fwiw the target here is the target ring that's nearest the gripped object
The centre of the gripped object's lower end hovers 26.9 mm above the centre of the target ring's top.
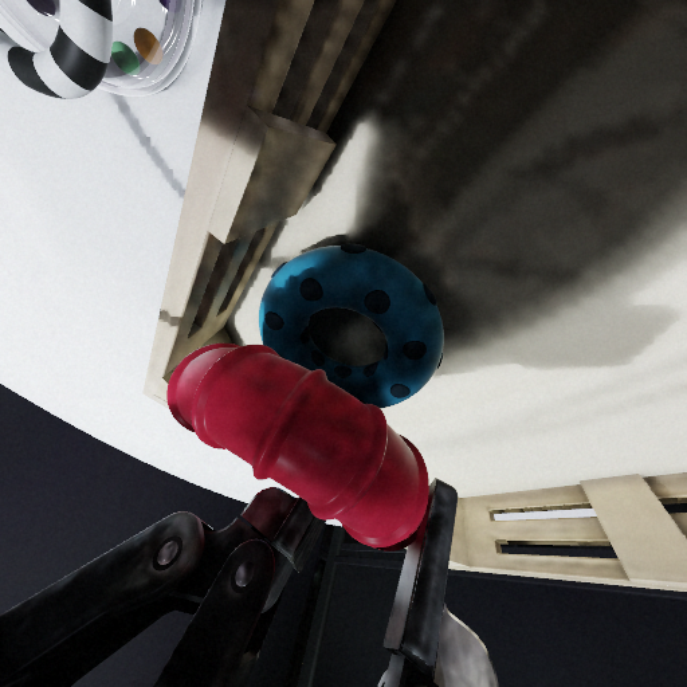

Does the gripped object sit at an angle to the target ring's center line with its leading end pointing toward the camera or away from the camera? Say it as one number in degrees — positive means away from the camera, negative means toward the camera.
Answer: -17
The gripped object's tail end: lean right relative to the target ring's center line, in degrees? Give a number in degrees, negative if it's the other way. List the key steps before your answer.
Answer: Leading end at (317, 410)
20 mm back along its center line: (289, 457)
If it were straight, that would be at (298, 457)
The difference has a component of 8.2 px left
At about 2.81 px/mm, that's 8.2 / 2.81 = 2.9 mm
Its tail end leans asin(2.9 / 20) = 8° that way, so its leading end points right
=> -8
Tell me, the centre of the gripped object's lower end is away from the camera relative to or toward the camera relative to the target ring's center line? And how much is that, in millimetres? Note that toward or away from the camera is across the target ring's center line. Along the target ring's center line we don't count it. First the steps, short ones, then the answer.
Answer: Leading end at (317, 410), target ring at (338, 359)
Gap along the axis ≈ 26.9 mm
Pushed straight on, it lands at (335, 366)
Its miss has a component of 7.5 px away from the camera
Scale that way ≈ 1.42 px/mm
Offset = 7.5 / 1.42 = 5.3 mm
=> Away, 5.3 mm
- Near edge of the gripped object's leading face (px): (328, 366)
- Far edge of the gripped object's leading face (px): (312, 430)
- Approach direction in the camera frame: [0.25, -0.60, 0.76]
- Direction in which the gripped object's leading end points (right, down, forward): [0.46, -0.71, 0.53]
